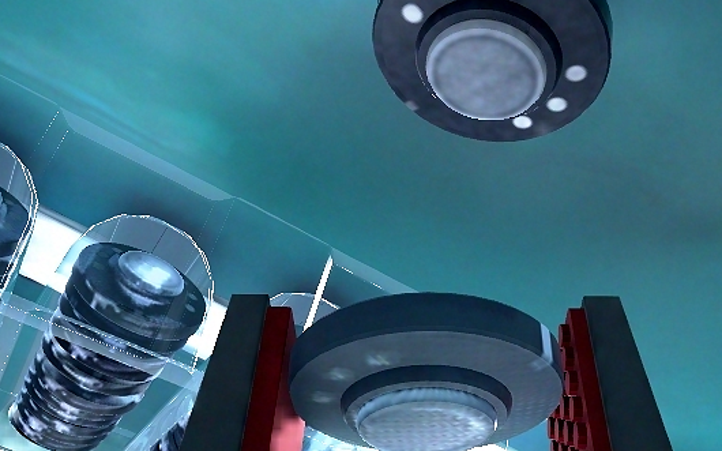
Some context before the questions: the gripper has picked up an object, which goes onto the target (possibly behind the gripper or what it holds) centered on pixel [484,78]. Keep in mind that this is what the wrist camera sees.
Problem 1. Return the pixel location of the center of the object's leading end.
[425, 365]
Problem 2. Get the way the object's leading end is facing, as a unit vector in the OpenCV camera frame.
[-0.02, -0.84, 0.54]
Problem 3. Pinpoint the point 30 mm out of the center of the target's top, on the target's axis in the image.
[450, 238]
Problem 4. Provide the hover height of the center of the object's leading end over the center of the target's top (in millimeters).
42
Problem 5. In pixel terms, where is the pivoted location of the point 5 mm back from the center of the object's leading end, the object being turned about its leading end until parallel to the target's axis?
[418, 398]
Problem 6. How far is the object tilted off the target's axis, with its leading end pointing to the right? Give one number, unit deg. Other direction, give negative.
-11.3
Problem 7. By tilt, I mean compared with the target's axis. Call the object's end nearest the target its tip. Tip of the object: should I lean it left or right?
Right.
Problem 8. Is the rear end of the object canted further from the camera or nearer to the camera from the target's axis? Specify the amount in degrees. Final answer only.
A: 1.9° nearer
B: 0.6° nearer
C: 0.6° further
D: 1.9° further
A
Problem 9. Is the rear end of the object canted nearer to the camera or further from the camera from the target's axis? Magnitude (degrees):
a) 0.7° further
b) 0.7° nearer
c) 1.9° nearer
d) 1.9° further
c
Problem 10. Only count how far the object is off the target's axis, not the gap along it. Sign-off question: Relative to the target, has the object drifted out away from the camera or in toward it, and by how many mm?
Out away from the camera, 13 mm
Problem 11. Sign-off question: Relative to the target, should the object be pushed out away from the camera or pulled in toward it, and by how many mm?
In toward the camera, 13 mm
